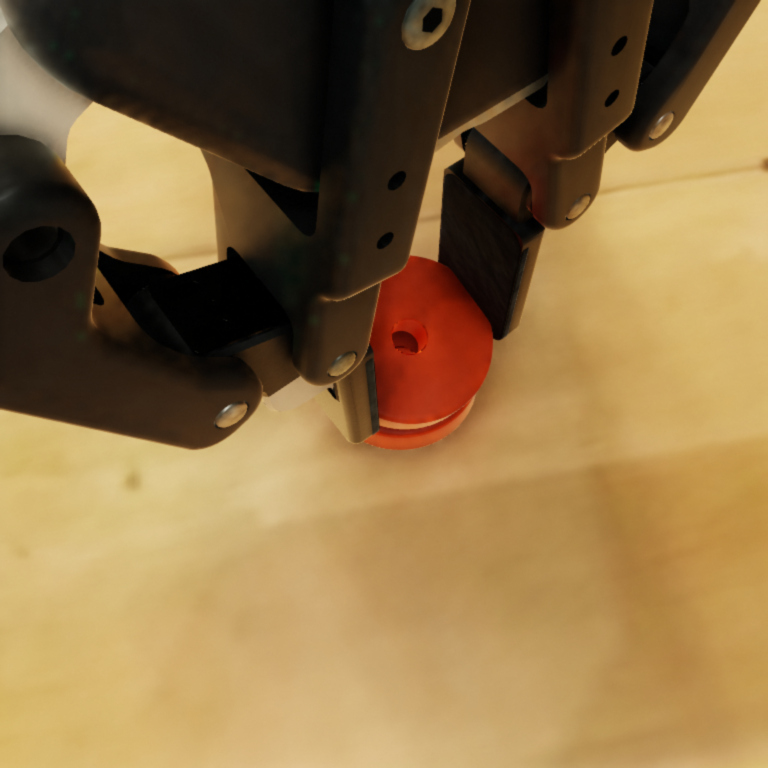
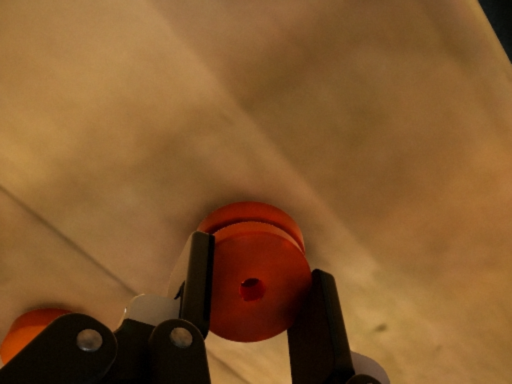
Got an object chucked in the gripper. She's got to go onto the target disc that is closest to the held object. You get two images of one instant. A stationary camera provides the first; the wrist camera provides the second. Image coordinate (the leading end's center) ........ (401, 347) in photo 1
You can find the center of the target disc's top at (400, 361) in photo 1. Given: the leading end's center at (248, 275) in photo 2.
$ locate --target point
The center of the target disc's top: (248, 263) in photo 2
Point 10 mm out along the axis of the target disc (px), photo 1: (400, 339)
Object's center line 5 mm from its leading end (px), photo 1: (405, 341)
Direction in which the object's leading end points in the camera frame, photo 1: [-0.16, 0.21, 0.97]
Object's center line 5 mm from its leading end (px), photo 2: (250, 283)
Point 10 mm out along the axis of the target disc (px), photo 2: (248, 284)
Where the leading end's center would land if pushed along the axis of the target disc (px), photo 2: (248, 262)
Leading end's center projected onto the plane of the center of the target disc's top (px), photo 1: (401, 361)

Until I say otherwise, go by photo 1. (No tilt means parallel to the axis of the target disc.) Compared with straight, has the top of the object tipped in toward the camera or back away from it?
It has tipped 14 degrees in toward the camera.

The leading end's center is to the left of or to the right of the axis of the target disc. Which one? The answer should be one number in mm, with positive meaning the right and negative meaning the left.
0.3

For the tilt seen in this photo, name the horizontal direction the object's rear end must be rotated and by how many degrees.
Left, 10°

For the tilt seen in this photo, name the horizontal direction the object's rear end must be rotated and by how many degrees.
Left, 10°

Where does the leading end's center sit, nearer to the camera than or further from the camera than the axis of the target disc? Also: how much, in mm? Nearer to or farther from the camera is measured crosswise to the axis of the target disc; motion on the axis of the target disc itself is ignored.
0.1 mm further

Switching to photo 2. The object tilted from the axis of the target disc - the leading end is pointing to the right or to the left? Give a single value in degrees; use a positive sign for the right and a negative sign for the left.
-8
